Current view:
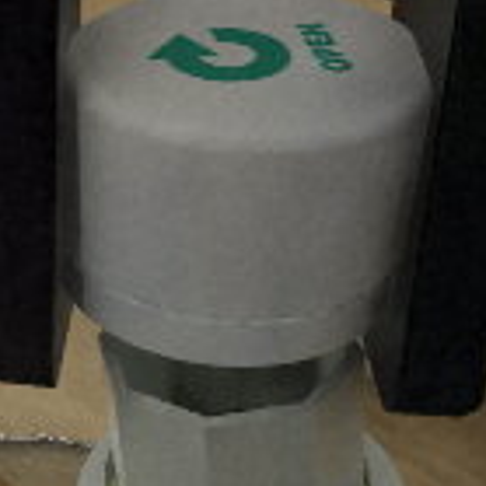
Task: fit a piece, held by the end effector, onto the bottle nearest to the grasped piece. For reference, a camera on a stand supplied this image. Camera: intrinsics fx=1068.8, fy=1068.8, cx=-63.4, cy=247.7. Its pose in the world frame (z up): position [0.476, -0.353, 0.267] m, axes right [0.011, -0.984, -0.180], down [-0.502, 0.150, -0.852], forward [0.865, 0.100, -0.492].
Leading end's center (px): x=220, y=260
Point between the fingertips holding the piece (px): x=213, y=351
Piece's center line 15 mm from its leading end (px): x=235, y=114
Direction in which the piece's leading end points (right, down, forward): [0.07, 0.82, 0.57]
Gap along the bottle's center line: 9 mm
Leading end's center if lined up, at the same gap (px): x=219, y=262
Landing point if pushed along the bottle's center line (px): x=225, y=341

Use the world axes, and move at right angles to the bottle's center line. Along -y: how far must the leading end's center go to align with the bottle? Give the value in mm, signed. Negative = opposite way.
0

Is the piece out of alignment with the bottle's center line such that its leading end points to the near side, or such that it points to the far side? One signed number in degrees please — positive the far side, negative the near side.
3.8

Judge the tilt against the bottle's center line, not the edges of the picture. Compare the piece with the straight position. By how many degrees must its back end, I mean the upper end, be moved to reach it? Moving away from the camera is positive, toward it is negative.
+3.8°

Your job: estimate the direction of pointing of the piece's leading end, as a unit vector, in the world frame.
[0.09, 0.11, -0.99]

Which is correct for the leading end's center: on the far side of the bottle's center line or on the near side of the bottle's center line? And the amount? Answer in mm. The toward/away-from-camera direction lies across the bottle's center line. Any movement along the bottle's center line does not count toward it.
0 mm

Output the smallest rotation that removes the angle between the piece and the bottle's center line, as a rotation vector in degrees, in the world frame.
[-6, 5, 0]

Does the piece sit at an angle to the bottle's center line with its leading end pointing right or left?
Left

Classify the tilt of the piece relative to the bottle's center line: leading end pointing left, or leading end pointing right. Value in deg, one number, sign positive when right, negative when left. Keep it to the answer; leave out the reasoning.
-7.0

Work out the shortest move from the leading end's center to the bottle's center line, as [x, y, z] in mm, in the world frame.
[-0.2, 0.2, 0.0]

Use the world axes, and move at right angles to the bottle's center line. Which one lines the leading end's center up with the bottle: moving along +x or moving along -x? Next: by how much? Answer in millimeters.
0 mm
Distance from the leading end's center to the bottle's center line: 0 mm
